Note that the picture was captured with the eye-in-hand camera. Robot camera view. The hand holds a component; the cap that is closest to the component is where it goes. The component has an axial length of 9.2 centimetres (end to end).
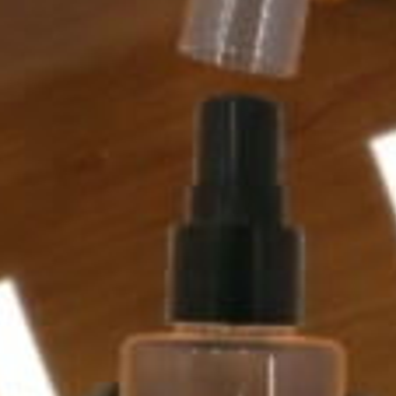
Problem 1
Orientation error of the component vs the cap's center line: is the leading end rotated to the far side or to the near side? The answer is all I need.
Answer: far side

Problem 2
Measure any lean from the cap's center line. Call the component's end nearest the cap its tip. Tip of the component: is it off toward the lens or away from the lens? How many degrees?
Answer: Away from the lens, 10°

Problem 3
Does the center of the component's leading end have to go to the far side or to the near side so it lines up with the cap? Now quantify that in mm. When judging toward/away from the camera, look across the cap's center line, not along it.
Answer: Can't tell exactly from this view: somewhere between 13.0 mm to the near side and 4.0 mm to the far side. I'd look again from closer, or from another side.

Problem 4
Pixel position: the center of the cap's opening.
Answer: [236, 61]

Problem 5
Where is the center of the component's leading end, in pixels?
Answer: [239, 104]

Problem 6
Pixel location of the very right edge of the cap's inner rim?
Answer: [289, 73]

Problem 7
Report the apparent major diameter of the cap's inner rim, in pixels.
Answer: 108

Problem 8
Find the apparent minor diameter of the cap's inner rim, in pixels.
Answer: 15

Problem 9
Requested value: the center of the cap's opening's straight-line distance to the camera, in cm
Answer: 14.3 cm

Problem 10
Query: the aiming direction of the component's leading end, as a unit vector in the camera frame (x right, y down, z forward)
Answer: [0.03, -0.99, 0.11]

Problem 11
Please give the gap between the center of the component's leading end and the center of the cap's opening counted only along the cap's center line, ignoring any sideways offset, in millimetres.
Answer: 6.2

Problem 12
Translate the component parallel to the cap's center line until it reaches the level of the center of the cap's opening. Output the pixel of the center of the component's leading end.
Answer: [246, 69]

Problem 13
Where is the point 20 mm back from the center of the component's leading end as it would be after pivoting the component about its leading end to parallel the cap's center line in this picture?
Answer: [214, 218]

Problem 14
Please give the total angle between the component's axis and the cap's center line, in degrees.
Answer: 14
